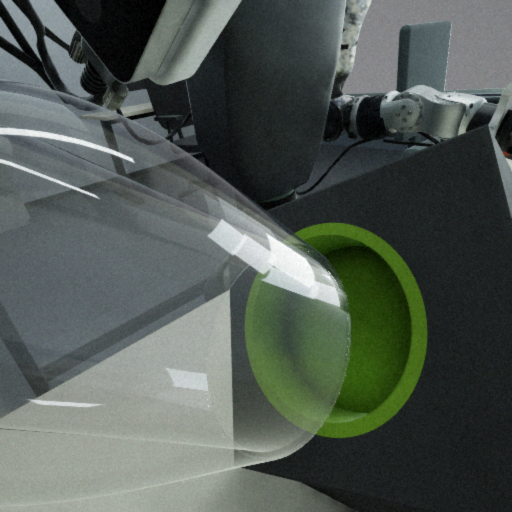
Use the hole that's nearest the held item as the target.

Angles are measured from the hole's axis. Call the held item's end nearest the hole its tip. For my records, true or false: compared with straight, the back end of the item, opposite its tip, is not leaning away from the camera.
False
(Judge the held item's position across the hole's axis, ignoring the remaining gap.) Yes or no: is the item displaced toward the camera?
Yes
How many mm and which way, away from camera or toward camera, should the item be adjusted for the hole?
4.0 mm away from the camera.
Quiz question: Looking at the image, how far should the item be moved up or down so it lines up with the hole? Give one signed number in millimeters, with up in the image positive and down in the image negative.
+5.7 mm
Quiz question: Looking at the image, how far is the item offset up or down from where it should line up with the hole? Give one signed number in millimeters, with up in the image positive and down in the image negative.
-5.7 mm
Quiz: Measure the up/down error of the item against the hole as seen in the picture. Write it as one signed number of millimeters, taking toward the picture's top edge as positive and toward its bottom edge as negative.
-5.7 mm
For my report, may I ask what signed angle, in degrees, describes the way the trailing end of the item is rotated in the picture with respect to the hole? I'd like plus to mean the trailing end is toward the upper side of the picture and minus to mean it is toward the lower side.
+10.6°
